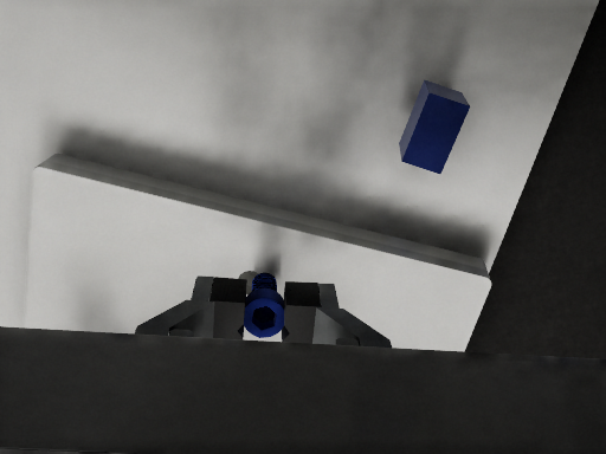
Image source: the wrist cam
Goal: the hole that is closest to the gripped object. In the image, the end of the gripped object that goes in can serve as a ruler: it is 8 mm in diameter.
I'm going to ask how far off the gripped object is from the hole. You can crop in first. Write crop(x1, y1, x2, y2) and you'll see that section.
crop(210, 240, 330, 360)
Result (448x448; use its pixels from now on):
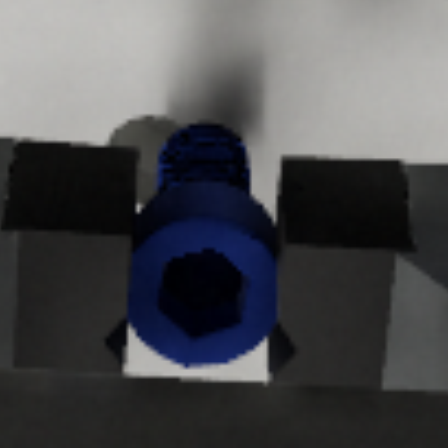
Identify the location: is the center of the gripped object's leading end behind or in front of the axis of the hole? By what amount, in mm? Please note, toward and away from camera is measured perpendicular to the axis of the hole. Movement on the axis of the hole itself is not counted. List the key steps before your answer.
Leading end at (203, 163), hole at (154, 162)
Gap along the axis ≈ 2.5 mm
Pushed straight in, it lands at (207, 150)
Its miss has a component of 27.7 px toward the viewer
Scale that way ≈ 9.83 px/mm
Offset = 27.7 / 9.83 = 2.8 mm
So: 2.8 mm in front
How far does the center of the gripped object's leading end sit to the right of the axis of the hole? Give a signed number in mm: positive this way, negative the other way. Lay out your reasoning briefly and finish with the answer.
Leading end at (203, 163), hole at (154, 162)
Gap along the axis ≈ 2.5 mm
Pushed straight in, it lands at (207, 150)
Its miss has a component of 47.5 px to the right
Scale that way ≈ 11.24 px/mm
Offset = 47.5 / 11.24 = 4.2 mm
So: 4.2
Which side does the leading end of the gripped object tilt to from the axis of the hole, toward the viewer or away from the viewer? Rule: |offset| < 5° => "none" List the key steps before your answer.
If it were straight, the gripped object would be seen about 30° from end-on
It's seen about 20° from end-on
Its back end leans 30 - 20 = 10° toward the viewer, so its leading end points away from the viewer
So: Away
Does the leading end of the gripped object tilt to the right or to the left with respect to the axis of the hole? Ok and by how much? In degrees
5° left
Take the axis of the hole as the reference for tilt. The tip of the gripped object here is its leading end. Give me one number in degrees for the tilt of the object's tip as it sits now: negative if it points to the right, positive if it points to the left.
+5°
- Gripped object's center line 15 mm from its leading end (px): (203, 227)
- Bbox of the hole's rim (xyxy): [104, 117, 204, 206]
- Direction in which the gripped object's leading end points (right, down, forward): [-0.05, -0.26, 0.96]
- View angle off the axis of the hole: 31°
